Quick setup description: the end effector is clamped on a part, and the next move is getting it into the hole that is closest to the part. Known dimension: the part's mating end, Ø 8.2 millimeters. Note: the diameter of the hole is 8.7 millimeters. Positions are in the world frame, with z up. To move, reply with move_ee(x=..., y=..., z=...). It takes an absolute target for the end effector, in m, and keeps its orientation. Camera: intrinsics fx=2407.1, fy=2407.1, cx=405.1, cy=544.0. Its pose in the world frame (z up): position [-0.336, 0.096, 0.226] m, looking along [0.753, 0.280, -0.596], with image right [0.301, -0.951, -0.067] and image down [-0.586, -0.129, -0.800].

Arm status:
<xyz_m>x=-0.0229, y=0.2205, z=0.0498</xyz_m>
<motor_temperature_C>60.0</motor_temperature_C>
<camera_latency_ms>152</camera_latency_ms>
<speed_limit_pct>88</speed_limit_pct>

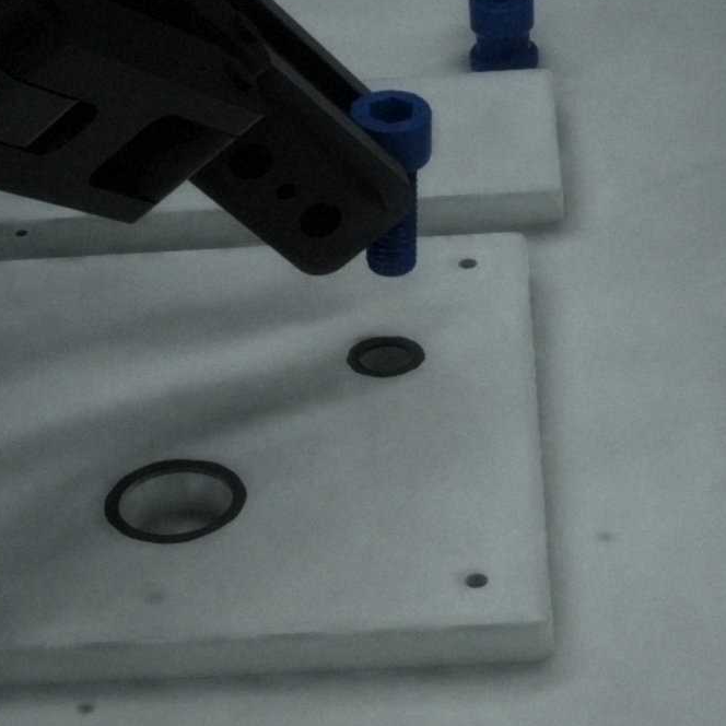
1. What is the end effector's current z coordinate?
0.0498 m
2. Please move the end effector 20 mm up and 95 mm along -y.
move_ee(x=-0.0229, y=0.1255, z=0.0698)
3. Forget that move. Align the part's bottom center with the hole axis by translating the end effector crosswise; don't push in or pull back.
move_ee(x=-0.0272, y=0.2212, z=0.0498)
